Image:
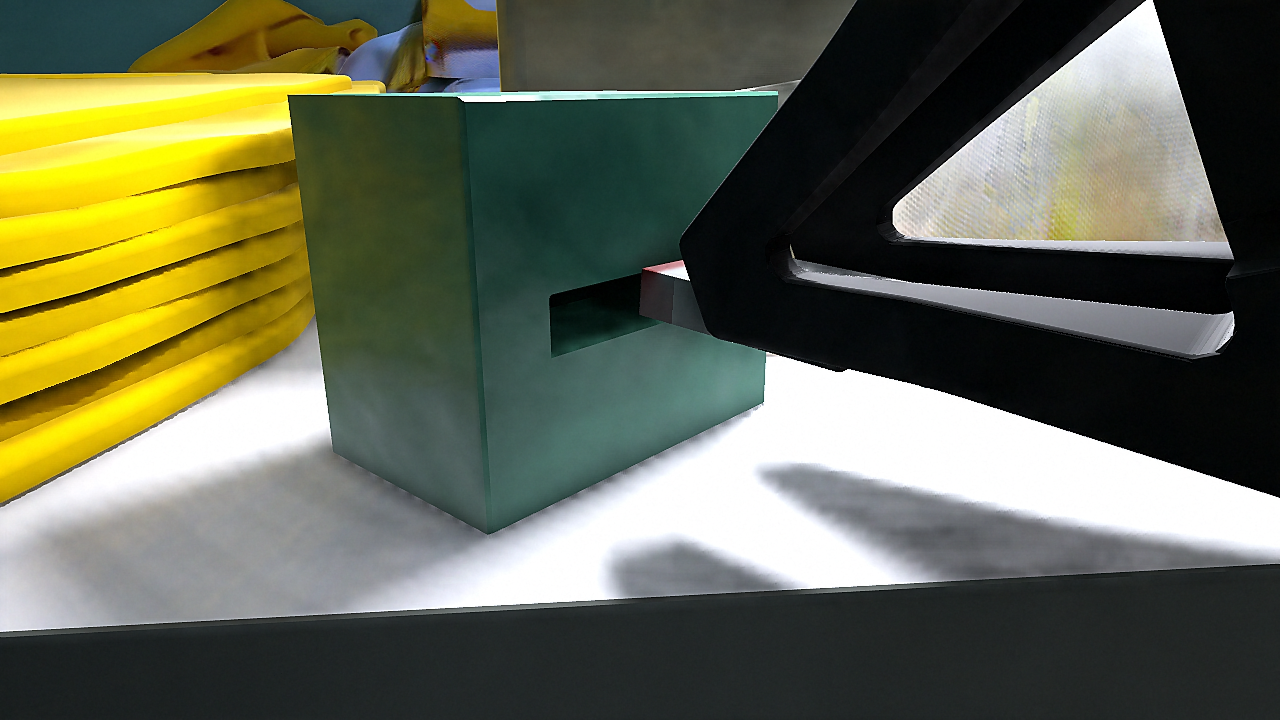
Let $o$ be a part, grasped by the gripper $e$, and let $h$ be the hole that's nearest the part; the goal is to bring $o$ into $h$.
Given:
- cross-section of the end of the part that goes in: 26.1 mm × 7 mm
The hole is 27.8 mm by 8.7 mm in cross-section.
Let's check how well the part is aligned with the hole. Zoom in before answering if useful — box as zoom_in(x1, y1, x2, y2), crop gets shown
zoom_in(470, 70, 880, 480)
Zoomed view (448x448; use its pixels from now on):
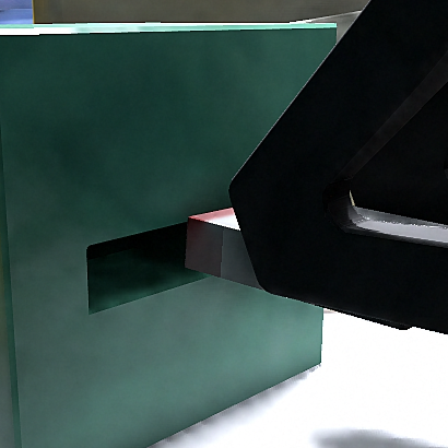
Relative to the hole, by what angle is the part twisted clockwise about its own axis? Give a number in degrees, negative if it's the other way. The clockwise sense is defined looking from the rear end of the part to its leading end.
1
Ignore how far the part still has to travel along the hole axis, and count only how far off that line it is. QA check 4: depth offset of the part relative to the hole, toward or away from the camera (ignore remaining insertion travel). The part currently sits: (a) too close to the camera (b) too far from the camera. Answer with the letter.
b
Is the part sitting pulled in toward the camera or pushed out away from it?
Pushed out away from the camera, 14.7 mm.
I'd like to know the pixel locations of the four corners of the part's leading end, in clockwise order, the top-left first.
(186, 216), (296, 193), (292, 238), (183, 266)
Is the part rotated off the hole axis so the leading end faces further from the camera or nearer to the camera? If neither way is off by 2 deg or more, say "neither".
neither
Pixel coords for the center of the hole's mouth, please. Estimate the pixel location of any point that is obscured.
(165, 259)
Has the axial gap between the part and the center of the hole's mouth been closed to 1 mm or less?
yes
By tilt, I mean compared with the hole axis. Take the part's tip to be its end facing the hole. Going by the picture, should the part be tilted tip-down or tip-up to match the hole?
tip-down
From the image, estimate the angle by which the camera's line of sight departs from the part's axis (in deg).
54 deg
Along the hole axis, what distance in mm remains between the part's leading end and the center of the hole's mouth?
0.5 mm
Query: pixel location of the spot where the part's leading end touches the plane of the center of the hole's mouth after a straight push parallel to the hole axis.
(241, 227)
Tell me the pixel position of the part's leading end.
(243, 227)
